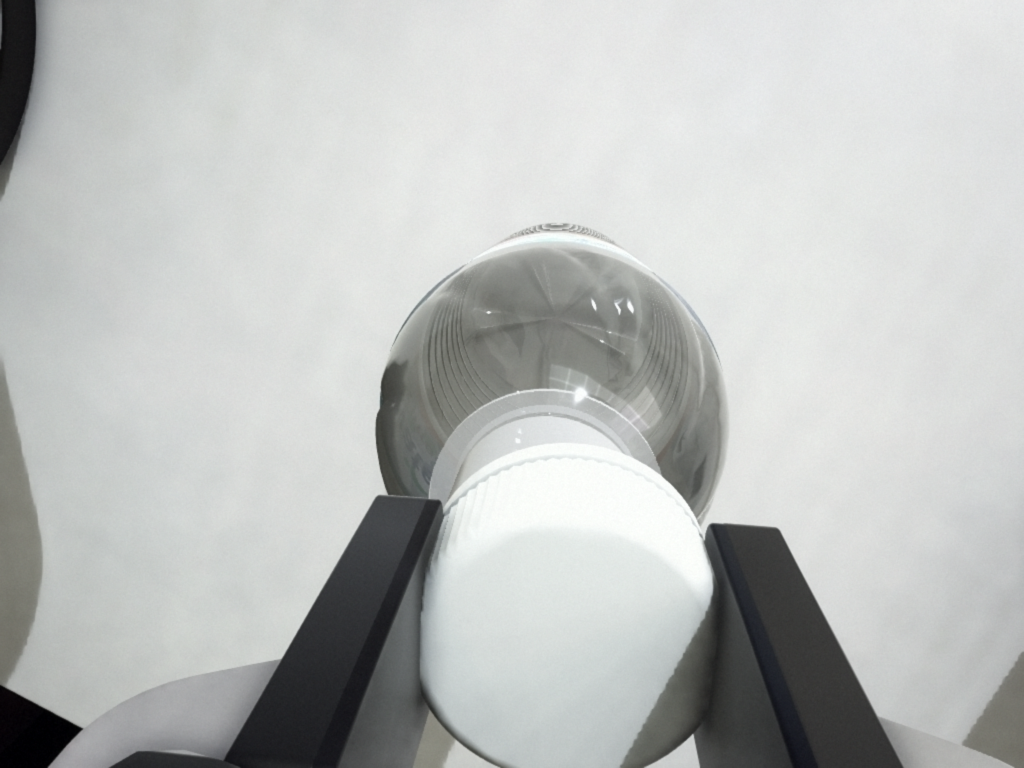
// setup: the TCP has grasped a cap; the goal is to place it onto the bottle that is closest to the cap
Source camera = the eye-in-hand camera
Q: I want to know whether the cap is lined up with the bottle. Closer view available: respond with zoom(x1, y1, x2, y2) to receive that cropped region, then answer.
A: zoom(340, 278, 830, 768)
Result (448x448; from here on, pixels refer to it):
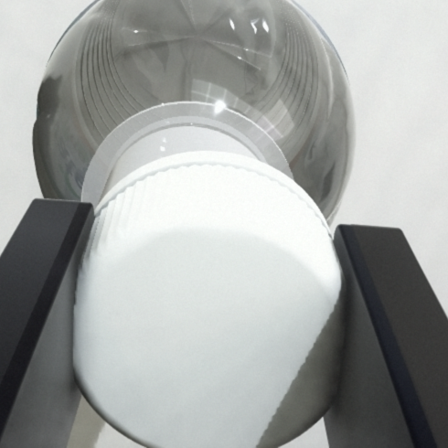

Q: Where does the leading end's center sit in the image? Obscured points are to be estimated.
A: (206, 270)

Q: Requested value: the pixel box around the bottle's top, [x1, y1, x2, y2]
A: [80, 103, 298, 308]

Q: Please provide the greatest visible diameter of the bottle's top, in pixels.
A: 218 px

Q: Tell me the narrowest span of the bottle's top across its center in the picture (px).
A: 203 px

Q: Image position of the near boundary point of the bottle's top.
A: (189, 102)

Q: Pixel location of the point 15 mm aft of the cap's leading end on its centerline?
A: (207, 348)

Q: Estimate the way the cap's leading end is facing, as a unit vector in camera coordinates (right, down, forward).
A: [0.06, -0.28, 0.96]

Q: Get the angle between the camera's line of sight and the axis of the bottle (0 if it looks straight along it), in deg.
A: 22.0°

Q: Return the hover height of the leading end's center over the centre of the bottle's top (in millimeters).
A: 20.5 mm

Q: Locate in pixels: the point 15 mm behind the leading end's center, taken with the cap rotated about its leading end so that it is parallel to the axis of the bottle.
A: (207, 340)

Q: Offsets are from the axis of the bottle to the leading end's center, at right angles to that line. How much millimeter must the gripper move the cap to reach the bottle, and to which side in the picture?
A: 2.5 mm to the left

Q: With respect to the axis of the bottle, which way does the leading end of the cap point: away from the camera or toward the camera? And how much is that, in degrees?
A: Toward, 3.1°

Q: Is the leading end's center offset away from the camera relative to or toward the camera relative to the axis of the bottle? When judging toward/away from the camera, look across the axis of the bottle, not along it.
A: Toward

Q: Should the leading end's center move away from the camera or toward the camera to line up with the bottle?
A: Away
